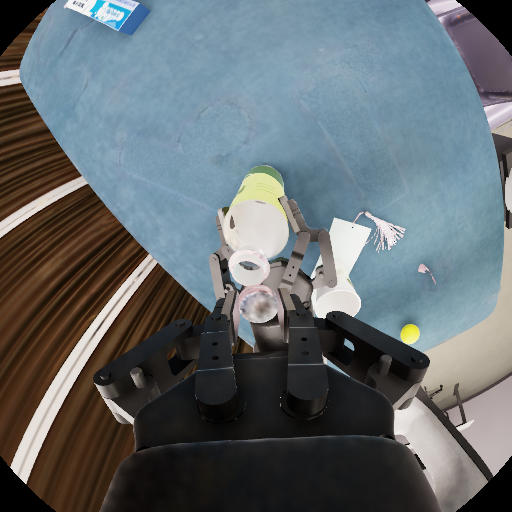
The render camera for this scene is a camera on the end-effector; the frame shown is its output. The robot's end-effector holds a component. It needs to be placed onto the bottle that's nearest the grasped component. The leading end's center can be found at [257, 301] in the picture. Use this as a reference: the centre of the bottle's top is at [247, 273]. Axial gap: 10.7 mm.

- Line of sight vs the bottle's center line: 40 degrees
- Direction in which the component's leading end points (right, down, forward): [-0.01, -0.38, 0.93]
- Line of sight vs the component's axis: 34 degrees
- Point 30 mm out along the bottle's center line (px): [239, 303]
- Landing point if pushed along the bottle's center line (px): [259, 291]
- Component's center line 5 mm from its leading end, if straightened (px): [256, 306]
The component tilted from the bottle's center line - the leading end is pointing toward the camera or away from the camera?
Away
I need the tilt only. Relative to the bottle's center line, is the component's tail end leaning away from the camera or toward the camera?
Toward
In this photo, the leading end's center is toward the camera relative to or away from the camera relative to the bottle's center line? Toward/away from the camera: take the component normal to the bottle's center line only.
Away
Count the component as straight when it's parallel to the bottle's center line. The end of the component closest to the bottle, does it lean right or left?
It leans left.
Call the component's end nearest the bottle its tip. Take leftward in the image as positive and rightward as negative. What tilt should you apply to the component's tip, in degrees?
-7°
